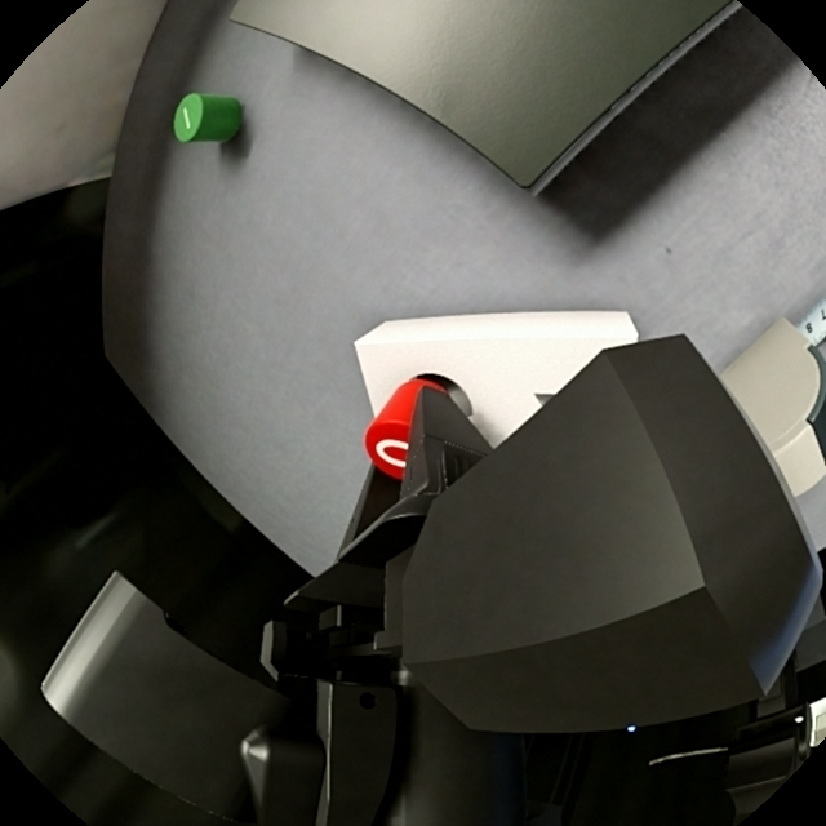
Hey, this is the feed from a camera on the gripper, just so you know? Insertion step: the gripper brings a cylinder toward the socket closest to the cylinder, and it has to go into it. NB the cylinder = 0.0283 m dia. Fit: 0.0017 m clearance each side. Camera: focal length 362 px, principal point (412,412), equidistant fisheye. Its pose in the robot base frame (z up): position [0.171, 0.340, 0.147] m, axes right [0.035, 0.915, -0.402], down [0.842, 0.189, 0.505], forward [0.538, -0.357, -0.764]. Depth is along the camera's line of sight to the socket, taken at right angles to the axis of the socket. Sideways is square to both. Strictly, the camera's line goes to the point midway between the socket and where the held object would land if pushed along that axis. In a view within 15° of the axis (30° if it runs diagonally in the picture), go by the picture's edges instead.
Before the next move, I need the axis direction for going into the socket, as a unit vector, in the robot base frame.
[0.00, 0.00, -1.00]
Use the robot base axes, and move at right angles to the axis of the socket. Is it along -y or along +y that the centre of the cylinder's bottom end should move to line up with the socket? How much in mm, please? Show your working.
Move right ≈ 3.4 mm, along [0.51, 0.86, 0.00]
Move farther from the camera ≈ -1.7 mm, along [0.86, -0.51, 0.00]
y: 3.4 × 0.86 + -1.7 × -0.51 = 3.8 mm
Answer: 3.8 mm +y
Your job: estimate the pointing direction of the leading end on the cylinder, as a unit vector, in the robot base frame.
[-0.06, -0.07, -1.00]
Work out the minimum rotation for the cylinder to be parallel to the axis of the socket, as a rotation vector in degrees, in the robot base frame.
[4, -3, 0]
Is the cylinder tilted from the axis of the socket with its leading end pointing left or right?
Left
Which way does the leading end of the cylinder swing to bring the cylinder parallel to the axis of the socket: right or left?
Right
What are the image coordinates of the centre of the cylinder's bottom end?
(424,408)
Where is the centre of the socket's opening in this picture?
(435,408)
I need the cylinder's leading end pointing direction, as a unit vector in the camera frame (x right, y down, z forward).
[0.33, -0.57, 0.75]
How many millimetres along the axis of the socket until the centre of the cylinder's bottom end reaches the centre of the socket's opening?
2.3 mm
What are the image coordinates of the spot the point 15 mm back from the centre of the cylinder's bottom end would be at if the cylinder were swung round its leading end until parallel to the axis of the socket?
(409,428)
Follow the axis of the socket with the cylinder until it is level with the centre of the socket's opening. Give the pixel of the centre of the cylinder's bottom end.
(426,405)
